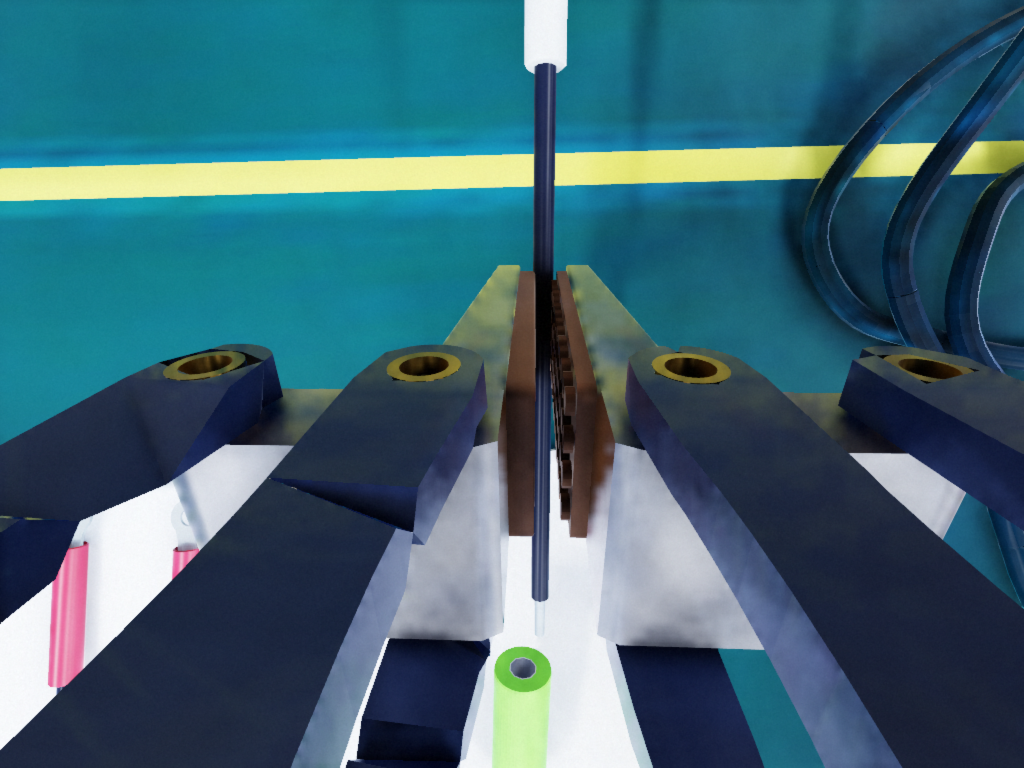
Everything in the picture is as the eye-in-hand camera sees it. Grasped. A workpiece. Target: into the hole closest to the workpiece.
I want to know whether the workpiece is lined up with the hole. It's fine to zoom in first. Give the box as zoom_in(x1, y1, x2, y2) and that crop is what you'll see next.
zoom_in(460, 560, 630, 730)
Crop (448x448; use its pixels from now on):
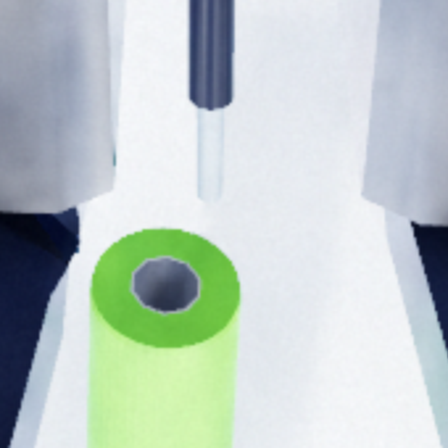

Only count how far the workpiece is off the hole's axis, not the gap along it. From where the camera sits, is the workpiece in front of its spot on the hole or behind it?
behind

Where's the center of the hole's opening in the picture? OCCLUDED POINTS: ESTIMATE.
(165, 284)

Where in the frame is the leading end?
(209, 193)

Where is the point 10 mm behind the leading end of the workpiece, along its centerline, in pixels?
(210, 95)

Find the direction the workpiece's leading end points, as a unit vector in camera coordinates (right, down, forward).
[0.00, 0.98, 0.22]

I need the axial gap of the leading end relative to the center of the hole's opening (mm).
8.2

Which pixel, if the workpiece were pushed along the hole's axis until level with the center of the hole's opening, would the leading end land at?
(205, 270)

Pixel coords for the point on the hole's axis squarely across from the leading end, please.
(168, 207)
